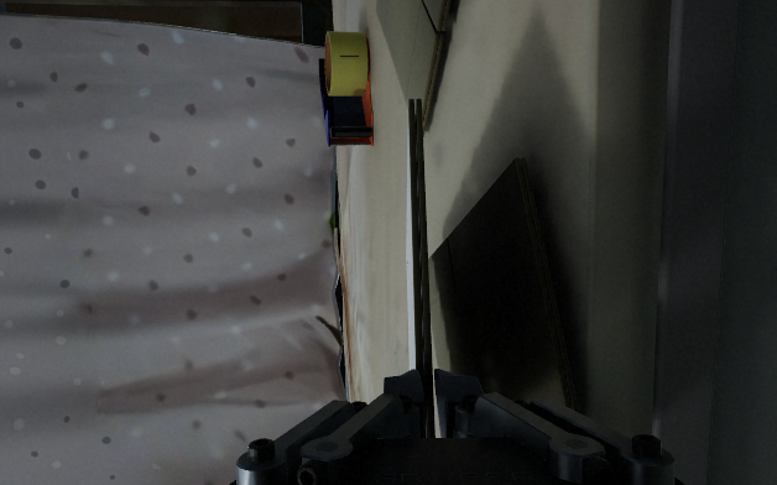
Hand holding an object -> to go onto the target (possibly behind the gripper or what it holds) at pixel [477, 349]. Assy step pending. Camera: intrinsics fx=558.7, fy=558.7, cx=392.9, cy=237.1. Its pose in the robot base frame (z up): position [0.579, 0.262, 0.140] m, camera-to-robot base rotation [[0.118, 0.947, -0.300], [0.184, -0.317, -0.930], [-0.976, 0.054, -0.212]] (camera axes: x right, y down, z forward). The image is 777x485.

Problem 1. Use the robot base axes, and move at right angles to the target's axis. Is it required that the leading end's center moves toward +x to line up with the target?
Yes

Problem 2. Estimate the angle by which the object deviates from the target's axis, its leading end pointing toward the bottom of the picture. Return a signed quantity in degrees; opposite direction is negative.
+4.6

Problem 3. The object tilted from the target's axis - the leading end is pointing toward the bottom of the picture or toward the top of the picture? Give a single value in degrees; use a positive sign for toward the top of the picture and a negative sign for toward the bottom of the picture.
-4.6

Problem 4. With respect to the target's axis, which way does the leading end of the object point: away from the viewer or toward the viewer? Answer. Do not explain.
Toward

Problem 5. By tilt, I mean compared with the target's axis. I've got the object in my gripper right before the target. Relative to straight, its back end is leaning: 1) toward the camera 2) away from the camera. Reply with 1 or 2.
2

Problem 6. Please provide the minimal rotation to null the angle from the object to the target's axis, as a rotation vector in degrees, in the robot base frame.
[-12, 6, 0]

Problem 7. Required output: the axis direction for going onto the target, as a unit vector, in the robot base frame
[0.00, 0.00, -1.00]

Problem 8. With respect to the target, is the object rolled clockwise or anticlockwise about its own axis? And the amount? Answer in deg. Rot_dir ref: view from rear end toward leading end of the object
Anticlockwise, 5.6°

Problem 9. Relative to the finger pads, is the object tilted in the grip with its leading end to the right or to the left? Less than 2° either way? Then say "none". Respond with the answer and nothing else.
Right

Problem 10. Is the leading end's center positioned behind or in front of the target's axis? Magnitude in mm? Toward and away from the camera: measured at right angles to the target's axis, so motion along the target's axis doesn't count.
Hard to tell from this view: somewhere between 37.0 mm in front and 27.0 mm in front. A closer look or another angle would help.
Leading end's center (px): [422, 330]
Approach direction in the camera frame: [0.98, -0.05, 0.21]
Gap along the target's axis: 45.3 mm
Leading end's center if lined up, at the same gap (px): [411, 355]
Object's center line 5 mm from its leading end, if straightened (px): [413, 330]
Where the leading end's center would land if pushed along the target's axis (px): [493, 323]
